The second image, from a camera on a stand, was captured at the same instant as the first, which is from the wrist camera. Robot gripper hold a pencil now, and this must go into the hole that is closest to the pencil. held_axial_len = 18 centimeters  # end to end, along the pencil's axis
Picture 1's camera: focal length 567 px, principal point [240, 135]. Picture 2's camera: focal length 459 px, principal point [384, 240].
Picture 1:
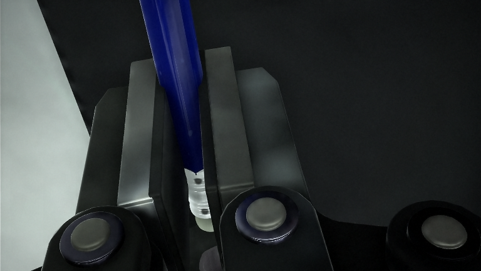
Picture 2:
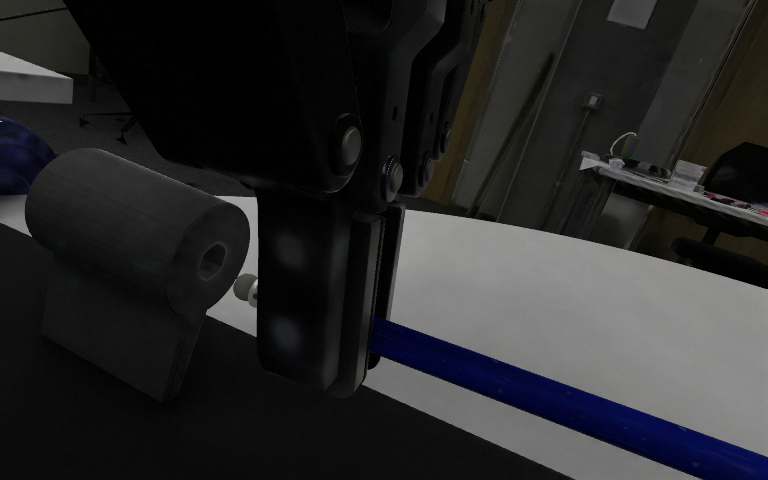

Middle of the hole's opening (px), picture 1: [222, 260]
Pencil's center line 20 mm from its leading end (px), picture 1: [196, 148]
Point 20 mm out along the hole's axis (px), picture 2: [288, 295]
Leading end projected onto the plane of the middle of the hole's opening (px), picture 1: [217, 250]
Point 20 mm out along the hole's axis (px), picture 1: [206, 180]
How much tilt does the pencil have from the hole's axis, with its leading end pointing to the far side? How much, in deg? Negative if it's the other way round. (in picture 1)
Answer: 5
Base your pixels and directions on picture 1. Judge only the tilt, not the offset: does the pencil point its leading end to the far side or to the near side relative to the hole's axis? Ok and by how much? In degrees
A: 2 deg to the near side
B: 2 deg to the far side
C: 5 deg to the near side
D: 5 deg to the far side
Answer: D
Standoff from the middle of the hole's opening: 6.5 mm
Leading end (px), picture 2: [236, 283]
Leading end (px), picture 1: [212, 226]
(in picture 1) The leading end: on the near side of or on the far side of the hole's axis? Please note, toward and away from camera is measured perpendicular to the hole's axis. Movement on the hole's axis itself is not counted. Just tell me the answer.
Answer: Far side
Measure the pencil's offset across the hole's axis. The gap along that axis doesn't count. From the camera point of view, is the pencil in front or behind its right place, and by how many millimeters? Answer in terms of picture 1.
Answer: Behind, 3.3 mm
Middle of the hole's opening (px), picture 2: [212, 261]
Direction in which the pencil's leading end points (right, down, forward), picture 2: [-0.92, -0.28, 0.28]
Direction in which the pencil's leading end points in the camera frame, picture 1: [0.12, 0.80, 0.59]
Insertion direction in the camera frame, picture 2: [-0.90, -0.36, 0.24]
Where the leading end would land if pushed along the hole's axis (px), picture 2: [213, 272]
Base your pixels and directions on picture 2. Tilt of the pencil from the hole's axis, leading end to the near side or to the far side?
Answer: Far side
